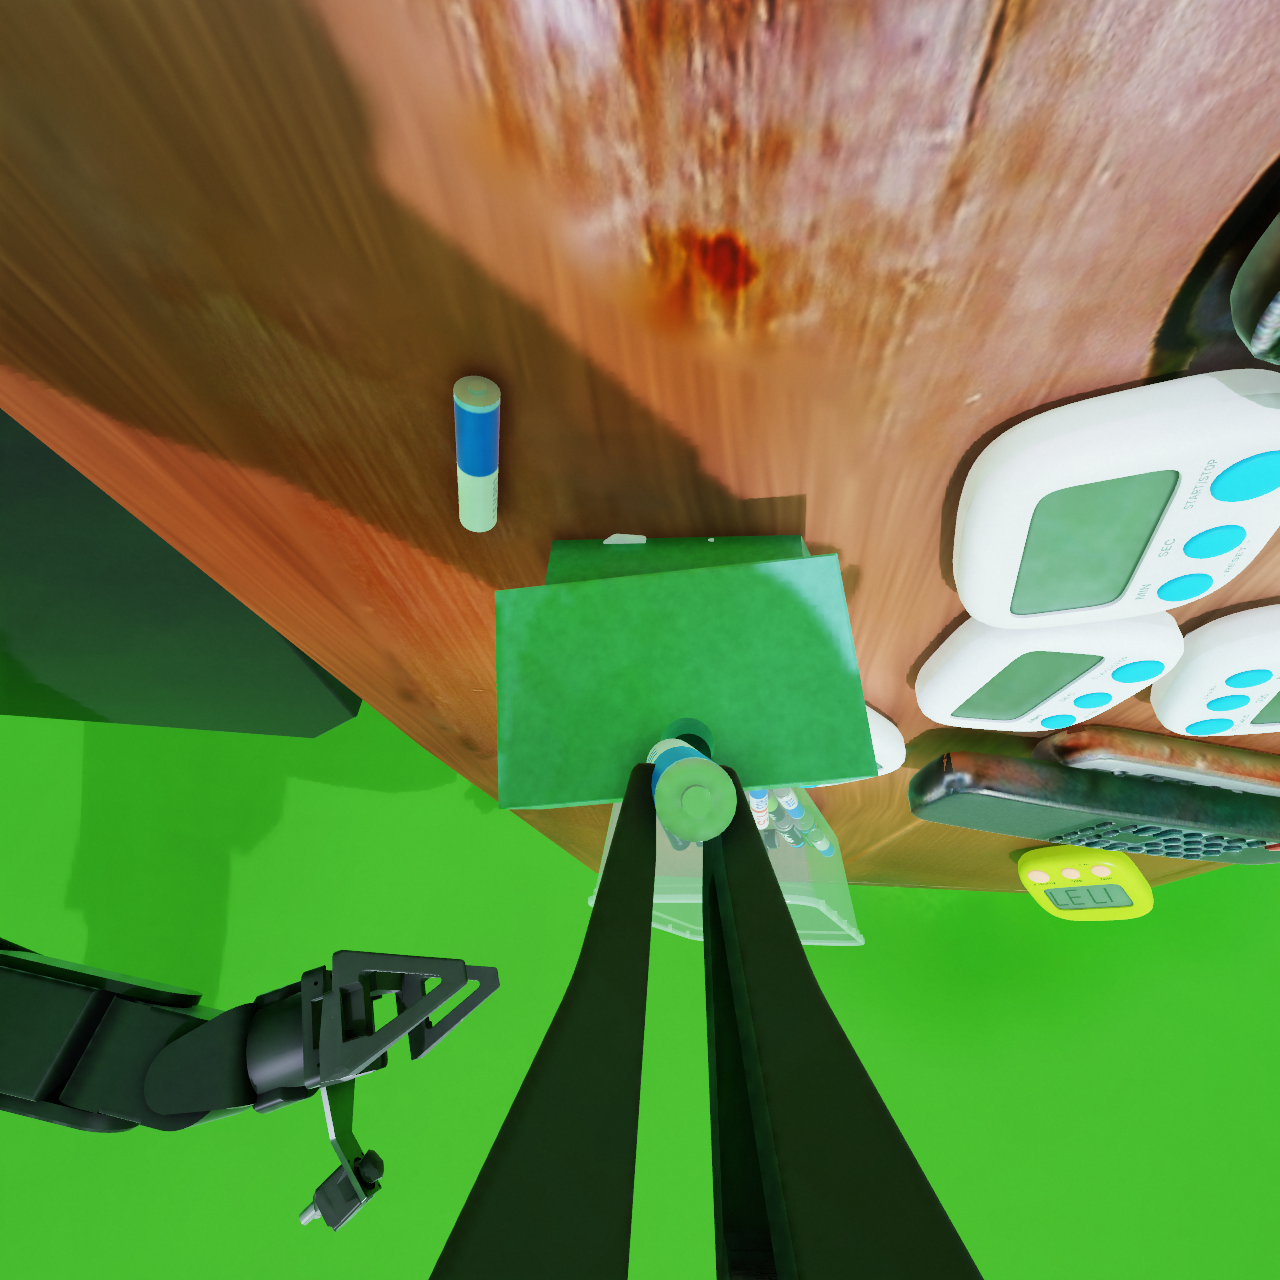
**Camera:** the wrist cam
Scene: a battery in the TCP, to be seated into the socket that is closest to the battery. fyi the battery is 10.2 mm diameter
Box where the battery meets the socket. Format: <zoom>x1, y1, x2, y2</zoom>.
<zoom>580, 680, 770, 870</zoom>
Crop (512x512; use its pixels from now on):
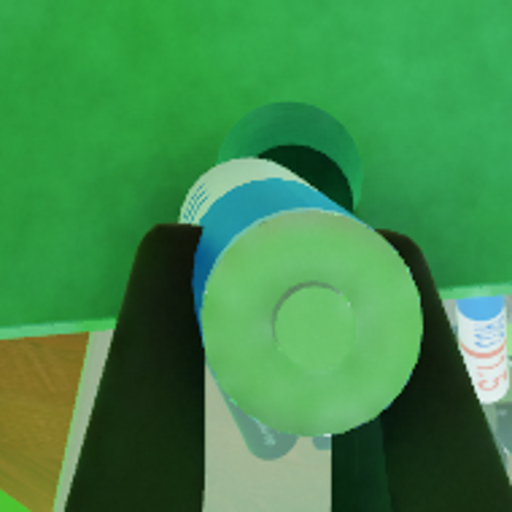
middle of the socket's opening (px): (288, 174)
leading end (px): (248, 228)
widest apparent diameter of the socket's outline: 149 px
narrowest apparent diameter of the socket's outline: 146 px
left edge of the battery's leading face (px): (178, 229)
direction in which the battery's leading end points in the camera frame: [-0.01, 0.10, 0.99]
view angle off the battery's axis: 7°
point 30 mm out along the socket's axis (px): (281, 121)
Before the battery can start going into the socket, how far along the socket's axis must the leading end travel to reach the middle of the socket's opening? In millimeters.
Can't tell exactly when looking along the axis: probably 0 to 10 mm. A look from the side would help.
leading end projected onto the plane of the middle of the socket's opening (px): (249, 230)
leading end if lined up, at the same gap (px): (288, 172)
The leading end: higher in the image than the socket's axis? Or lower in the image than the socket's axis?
lower
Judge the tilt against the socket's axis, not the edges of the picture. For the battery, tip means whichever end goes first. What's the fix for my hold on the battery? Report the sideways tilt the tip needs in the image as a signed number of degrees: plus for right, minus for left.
6°
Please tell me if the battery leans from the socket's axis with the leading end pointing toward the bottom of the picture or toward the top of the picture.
up
